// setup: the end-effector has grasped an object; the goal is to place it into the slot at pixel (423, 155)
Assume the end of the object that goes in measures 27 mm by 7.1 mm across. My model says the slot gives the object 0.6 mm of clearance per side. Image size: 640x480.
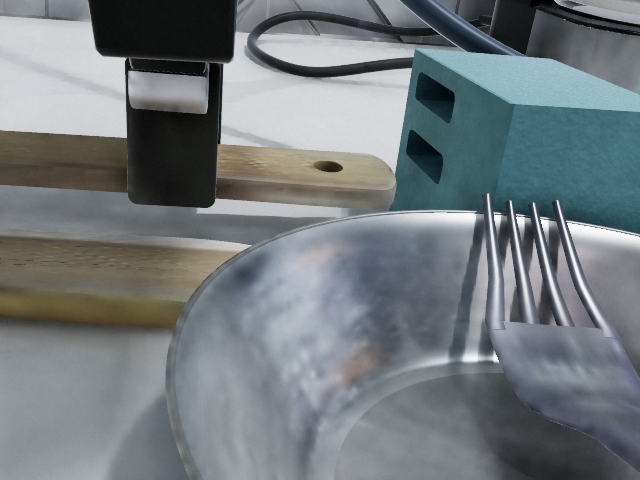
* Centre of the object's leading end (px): (393, 181)
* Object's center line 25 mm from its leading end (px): (305, 176)
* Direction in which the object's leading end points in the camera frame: [0.99, 0.04, 0.16]
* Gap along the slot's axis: 7.7 mm
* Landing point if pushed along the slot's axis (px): (418, 182)
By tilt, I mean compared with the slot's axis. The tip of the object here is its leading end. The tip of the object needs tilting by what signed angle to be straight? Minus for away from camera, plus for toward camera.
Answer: -5°
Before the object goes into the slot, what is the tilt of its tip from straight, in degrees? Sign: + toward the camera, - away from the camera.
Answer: +5°
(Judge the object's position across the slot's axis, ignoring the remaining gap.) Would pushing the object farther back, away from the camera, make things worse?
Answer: Yes
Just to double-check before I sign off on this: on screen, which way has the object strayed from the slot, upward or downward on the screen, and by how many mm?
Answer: Downward, 7.7 mm
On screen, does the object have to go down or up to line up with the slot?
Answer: Up
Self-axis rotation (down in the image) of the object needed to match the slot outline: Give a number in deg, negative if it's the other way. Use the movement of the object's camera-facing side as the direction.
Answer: -4
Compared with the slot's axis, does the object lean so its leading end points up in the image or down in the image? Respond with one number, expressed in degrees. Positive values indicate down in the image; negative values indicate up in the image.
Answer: 1
